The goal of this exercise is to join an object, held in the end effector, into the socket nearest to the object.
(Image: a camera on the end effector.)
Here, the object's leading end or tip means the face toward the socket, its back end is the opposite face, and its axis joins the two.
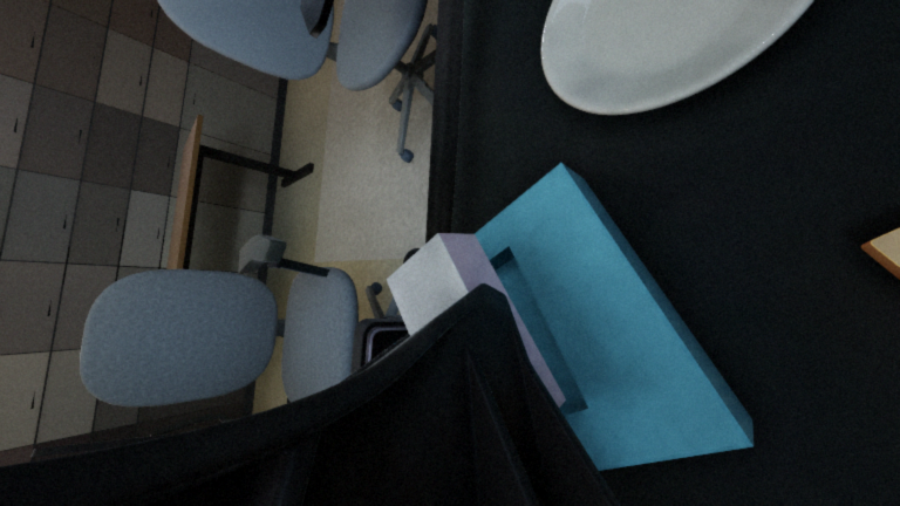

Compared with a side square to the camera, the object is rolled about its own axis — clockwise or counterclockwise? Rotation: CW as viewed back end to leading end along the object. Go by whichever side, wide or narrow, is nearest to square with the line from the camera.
Counterclockwise

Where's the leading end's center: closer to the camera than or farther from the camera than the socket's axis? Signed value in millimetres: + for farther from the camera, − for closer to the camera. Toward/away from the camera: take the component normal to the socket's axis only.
1.3

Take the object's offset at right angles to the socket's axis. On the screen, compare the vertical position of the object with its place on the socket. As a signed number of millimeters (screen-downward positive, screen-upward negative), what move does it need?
+4.3 mm

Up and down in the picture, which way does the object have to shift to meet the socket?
Down

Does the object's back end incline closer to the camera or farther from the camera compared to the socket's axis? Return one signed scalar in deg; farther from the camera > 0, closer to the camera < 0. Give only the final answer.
-3

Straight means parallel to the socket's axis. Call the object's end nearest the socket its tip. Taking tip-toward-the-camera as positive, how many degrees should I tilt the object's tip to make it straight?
3 degrees

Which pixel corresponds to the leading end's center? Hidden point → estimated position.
(484, 327)

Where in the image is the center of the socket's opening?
(511, 334)

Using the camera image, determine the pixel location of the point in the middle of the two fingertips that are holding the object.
(456, 312)

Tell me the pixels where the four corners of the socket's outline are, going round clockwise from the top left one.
(457, 283), (509, 245), (588, 408), (513, 430)

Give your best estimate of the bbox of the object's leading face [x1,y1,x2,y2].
[424, 233, 566, 422]

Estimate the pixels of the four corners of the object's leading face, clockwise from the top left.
(424, 274), (474, 233), (566, 399), (493, 422)

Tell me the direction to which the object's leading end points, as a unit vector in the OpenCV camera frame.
[0.63, -0.03, 0.78]

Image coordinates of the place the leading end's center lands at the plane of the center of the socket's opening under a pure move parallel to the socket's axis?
(507, 324)

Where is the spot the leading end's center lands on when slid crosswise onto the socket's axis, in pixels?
(488, 337)

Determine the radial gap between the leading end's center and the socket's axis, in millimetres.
4.5
